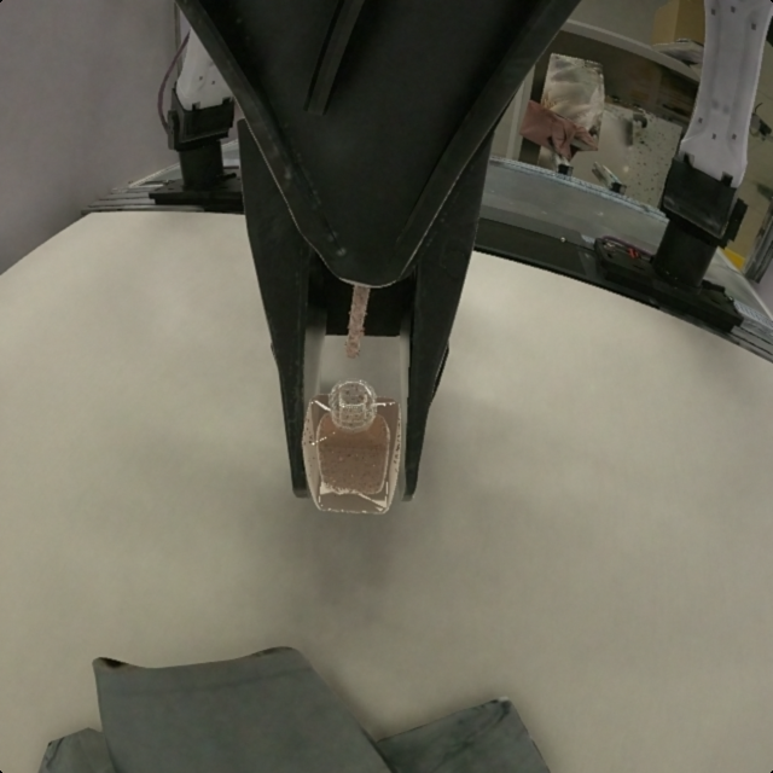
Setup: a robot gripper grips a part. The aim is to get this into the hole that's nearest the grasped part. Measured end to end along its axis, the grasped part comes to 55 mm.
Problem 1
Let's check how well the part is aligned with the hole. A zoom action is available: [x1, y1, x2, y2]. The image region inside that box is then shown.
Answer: [240, 230, 440, 430]
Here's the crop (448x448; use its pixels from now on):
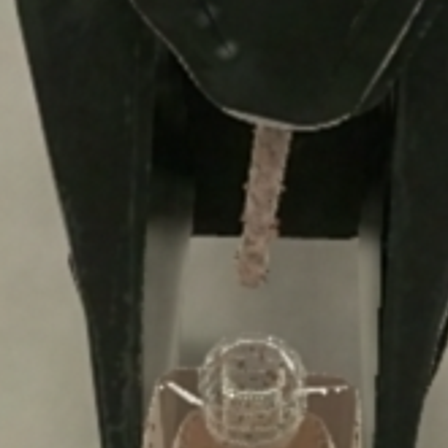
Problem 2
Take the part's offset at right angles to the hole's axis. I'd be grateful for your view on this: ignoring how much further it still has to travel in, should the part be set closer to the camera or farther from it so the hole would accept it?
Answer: closer
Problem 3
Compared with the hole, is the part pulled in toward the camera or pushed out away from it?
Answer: Pushed out
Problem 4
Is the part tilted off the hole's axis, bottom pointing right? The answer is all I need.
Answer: No
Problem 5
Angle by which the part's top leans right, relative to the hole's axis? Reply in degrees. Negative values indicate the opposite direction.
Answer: 7.6
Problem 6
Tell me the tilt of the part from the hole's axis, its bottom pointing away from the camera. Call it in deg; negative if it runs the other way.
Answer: -2.5
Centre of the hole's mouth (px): (253, 365)
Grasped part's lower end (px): (251, 284)
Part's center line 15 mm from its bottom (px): (269, 177)
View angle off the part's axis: 50.4°
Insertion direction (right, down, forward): [-0.05, 0.68, 0.73]
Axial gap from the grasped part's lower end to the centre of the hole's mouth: 1.0 mm
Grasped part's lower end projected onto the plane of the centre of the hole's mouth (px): (251, 290)
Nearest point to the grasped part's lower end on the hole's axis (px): (252, 358)
